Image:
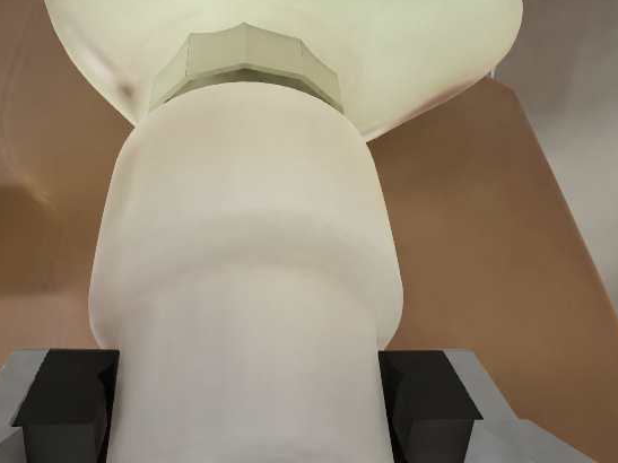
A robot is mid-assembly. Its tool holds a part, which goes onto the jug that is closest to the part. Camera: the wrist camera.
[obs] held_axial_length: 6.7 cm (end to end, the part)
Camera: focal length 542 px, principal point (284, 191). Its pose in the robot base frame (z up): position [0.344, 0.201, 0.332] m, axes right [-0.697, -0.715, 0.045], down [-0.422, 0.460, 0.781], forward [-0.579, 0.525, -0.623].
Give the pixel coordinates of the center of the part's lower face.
(247, 193)
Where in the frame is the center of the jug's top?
(247, 146)
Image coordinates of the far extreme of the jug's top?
(247, 208)
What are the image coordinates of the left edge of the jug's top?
(143, 146)
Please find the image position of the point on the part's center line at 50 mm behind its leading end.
(250, 401)
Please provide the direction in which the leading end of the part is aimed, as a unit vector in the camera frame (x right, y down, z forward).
[-0.06, -0.64, 0.76]
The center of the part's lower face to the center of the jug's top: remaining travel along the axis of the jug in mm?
17.6 mm
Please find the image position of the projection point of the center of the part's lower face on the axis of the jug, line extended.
(247, 202)
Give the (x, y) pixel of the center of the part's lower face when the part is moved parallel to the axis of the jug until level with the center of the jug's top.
(246, 137)
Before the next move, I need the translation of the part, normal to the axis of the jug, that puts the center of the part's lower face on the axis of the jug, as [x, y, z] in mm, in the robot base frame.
[-2.4, 2.3, 0.0]
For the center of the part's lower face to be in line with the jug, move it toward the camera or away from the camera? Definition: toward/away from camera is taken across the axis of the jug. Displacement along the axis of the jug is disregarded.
Away
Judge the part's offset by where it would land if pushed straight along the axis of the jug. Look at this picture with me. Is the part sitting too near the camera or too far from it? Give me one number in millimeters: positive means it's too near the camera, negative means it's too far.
+3.4 mm
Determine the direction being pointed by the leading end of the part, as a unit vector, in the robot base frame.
[-0.13, 0.15, -0.98]
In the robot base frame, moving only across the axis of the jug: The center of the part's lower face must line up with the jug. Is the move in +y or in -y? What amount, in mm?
+y, 2.3 mm
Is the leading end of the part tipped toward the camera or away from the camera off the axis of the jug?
Away
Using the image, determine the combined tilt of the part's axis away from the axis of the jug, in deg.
11.2°
